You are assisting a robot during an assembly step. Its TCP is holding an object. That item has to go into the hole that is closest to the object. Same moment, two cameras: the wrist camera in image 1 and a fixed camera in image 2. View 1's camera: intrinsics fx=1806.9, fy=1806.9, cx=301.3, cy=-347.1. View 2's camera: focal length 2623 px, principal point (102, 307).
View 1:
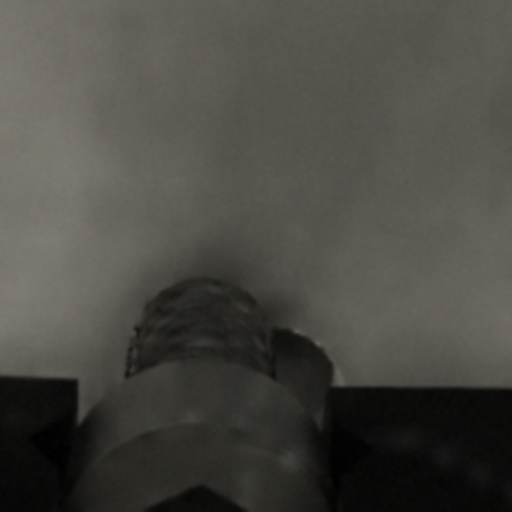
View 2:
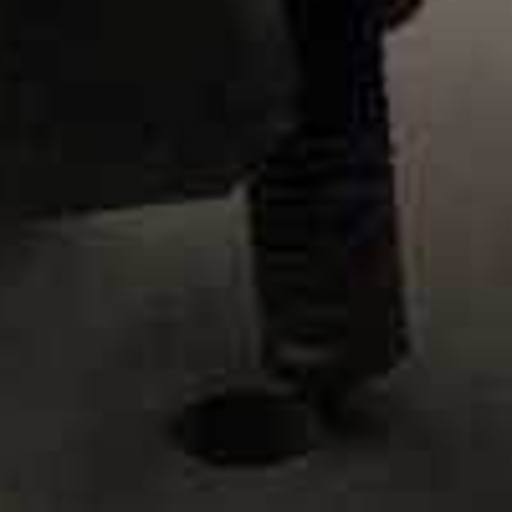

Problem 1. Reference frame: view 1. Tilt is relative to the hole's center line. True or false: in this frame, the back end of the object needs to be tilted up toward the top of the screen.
True
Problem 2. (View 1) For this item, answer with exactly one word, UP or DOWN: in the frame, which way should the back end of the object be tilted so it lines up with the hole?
UP
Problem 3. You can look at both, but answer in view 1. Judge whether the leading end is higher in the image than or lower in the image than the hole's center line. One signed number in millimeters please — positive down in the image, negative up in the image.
-3.9
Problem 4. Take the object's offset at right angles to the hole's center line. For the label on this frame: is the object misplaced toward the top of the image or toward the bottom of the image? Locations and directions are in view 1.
Top
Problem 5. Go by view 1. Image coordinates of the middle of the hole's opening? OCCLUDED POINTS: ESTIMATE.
(273, 404)
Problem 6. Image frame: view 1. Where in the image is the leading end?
(201, 347)
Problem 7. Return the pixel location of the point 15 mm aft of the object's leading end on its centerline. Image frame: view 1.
(198, 451)
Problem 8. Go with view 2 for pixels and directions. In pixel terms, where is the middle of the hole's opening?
(245, 427)
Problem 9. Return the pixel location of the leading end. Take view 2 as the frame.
(336, 357)
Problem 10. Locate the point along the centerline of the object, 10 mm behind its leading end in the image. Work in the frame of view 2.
(319, 192)
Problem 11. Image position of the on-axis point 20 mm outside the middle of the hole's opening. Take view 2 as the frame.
(244, 93)
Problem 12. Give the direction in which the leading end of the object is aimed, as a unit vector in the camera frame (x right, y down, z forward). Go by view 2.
[0.12, 0.90, 0.41]
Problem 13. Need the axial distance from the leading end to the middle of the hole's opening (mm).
3.0
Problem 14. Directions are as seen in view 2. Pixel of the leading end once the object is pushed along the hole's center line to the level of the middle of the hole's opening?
(335, 403)
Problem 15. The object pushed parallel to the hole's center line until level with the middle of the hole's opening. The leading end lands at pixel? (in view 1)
(202, 336)
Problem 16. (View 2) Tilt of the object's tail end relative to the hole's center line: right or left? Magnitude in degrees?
6° left
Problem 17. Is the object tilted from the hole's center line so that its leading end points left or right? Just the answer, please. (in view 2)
Right
